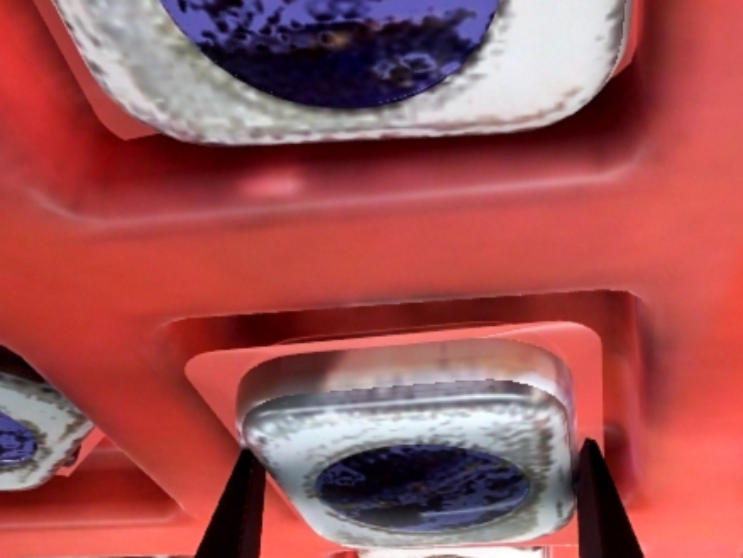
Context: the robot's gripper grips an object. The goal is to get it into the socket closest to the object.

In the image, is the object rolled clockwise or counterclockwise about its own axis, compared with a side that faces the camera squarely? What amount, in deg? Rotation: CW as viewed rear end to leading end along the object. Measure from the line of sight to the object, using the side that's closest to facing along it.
counterclockwise, 11°
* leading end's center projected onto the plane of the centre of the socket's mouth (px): (424, 409)
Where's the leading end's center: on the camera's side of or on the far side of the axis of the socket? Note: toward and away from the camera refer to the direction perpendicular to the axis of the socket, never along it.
camera's side
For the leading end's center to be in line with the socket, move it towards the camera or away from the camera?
away
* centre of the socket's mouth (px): (435, 432)
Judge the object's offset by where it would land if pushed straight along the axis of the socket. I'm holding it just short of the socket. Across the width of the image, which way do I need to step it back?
To the right.
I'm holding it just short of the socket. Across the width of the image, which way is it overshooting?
To the left.
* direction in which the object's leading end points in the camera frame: [0.00, -0.87, 0.49]
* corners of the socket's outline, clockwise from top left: (137, 324), (664, 287), (648, 509), (295, 520)
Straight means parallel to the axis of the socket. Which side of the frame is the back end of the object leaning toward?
Right
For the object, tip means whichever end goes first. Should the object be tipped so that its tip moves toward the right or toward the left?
Its tip should move toward the right.
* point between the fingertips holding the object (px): (423, 435)
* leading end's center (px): (424, 420)
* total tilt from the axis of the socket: 2°
